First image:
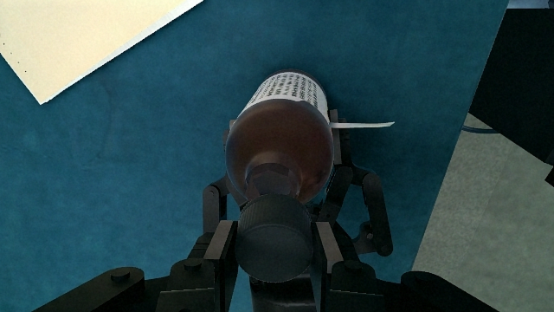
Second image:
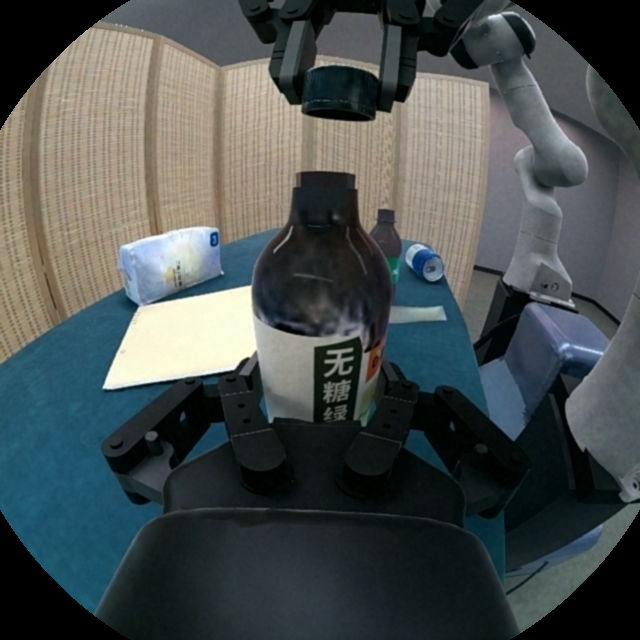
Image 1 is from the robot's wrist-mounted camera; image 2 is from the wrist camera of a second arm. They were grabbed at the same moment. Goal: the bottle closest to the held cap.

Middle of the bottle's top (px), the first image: (270, 193)
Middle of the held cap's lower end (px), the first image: (274, 223)
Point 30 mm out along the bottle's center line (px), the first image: (263, 227)
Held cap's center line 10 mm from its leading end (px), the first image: (274, 239)
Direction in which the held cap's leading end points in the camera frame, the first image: [0.02, -0.46, 0.89]
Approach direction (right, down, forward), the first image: [0.08, -0.35, 0.93]
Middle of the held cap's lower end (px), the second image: (338, 115)
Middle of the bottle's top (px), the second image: (325, 173)
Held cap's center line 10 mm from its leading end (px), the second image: (340, 93)
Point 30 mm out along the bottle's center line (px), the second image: (328, 106)
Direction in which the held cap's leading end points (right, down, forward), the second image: [-0.08, 0.81, 0.58]
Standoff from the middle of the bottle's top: 26 mm
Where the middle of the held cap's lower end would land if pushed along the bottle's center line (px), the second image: (336, 173)
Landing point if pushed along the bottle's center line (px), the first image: (279, 195)
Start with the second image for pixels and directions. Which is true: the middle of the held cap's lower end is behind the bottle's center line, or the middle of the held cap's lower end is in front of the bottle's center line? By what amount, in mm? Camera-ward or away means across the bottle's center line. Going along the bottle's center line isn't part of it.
1 mm in front
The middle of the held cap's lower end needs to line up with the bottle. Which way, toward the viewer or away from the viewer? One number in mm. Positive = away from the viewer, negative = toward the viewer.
1
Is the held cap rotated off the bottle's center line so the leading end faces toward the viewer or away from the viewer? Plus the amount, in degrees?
7° away
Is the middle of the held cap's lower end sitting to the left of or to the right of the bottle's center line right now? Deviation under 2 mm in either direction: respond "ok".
Right
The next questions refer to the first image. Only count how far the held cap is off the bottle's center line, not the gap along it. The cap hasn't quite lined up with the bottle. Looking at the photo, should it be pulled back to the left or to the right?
It should be pulled back to the left.
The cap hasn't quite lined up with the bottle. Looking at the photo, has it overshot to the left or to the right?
It has overshot to the right.
